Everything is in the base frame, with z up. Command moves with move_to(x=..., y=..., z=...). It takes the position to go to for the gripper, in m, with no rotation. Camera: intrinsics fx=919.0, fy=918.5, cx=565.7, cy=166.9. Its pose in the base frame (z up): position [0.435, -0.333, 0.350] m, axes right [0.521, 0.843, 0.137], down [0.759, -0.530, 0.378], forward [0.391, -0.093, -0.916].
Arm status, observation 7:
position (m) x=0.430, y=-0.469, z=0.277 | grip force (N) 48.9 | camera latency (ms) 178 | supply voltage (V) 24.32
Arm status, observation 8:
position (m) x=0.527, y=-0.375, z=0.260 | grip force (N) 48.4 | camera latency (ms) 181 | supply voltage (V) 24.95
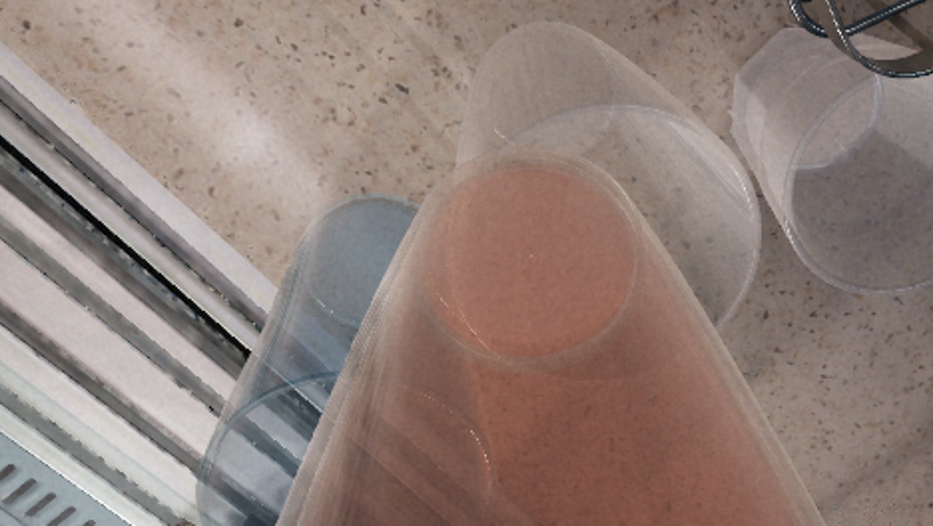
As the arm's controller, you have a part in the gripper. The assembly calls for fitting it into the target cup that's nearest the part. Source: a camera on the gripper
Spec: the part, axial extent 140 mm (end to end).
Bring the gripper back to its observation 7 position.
move_to(x=0.430, y=-0.469, z=0.277)
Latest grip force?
48.4 N
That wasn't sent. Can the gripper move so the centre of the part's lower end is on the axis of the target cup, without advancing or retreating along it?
move_to(x=0.542, y=-0.359, z=0.260)
